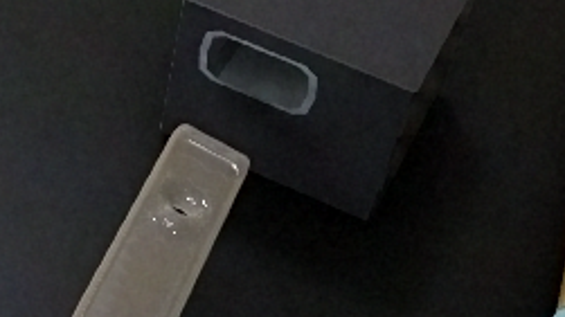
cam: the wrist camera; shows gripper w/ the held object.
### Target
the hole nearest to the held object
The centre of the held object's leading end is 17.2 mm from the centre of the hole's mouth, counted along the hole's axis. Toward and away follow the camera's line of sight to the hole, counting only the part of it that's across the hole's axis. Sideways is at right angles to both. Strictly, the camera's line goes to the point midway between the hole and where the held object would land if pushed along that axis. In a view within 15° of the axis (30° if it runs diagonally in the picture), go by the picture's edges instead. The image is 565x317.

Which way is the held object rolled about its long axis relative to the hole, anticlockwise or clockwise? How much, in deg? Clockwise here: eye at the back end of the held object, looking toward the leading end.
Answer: clockwise, 12°

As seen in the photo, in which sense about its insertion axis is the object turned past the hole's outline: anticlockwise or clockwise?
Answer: clockwise

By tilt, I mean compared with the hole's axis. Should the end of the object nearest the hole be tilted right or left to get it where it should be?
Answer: right

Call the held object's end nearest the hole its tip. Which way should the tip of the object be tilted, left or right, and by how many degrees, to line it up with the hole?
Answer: Right, 4 degrees

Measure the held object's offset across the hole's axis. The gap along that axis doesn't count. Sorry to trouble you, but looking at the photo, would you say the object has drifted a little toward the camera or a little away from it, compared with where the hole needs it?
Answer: away

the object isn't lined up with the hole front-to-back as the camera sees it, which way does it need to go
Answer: forward, toward the camera

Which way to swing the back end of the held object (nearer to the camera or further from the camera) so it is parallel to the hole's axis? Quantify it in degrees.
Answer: further, 6°

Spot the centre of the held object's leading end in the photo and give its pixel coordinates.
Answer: [213, 146]

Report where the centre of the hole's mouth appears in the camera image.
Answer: [257, 73]

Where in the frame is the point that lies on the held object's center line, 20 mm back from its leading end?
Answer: [179, 210]

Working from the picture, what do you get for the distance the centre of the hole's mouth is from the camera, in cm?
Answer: 28.3 cm

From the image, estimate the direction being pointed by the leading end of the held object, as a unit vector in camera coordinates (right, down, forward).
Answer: [0.35, -0.62, 0.70]

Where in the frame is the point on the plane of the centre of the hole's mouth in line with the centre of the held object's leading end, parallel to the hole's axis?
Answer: [248, 92]

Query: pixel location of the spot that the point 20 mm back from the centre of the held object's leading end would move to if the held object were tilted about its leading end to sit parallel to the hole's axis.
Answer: [168, 213]
